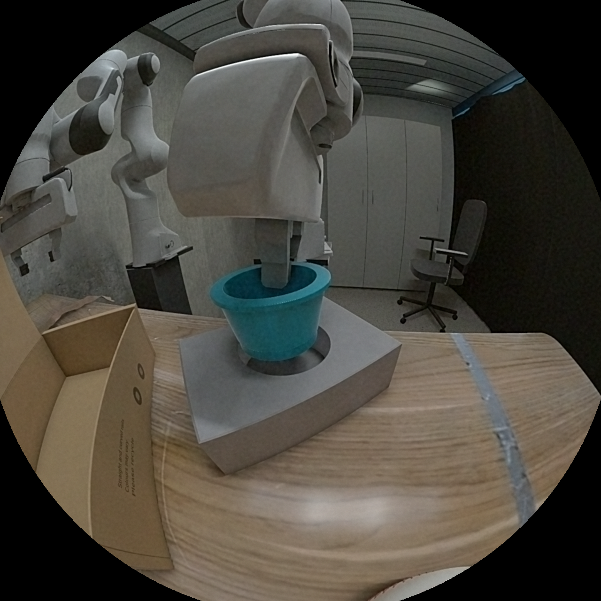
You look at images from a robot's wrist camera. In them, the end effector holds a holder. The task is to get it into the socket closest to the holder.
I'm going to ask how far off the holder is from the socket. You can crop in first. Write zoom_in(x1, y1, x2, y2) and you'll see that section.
zoom_in(190, 220, 370, 400)
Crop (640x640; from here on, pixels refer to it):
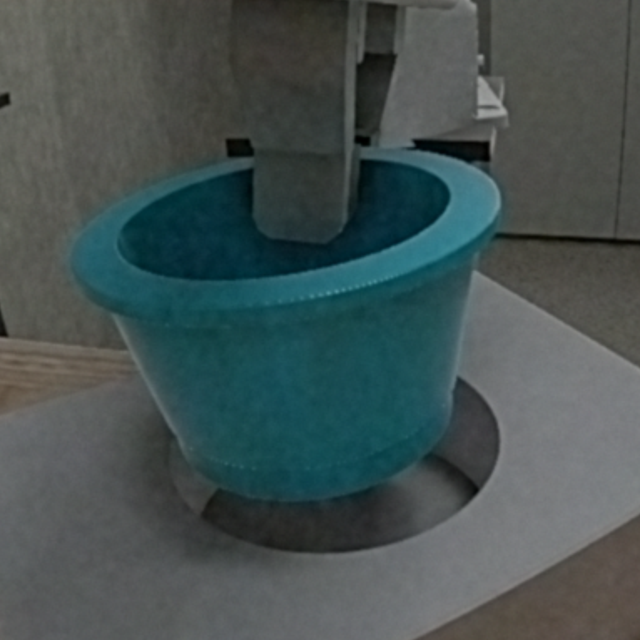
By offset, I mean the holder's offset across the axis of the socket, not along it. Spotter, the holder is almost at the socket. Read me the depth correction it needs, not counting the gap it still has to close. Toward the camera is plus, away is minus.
+4.2 mm
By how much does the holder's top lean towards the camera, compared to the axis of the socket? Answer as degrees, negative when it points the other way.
-1.3
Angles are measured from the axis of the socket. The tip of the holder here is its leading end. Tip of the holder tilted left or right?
Right
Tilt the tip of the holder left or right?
Left
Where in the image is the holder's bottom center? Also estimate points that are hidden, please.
(314, 410)
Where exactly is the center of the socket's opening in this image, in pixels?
(333, 434)
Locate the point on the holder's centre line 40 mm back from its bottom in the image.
(283, 220)
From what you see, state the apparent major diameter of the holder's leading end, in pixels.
275 px
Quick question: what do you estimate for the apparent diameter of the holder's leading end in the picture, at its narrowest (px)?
155 px
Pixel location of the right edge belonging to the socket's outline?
(495, 416)
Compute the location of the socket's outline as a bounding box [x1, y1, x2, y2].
[169, 349, 500, 553]
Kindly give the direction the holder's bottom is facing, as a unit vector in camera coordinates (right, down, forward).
[0.09, 0.90, 0.43]
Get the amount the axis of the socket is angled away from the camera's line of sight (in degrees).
52.9°
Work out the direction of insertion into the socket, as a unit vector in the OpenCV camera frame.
[0.03, 0.90, 0.44]
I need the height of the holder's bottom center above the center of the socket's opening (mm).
3.2 mm
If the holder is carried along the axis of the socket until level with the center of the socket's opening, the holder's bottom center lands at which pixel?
(315, 423)
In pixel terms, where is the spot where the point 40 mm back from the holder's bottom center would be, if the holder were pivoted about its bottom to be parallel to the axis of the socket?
(295, 221)
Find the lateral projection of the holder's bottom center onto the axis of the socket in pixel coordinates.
(332, 421)
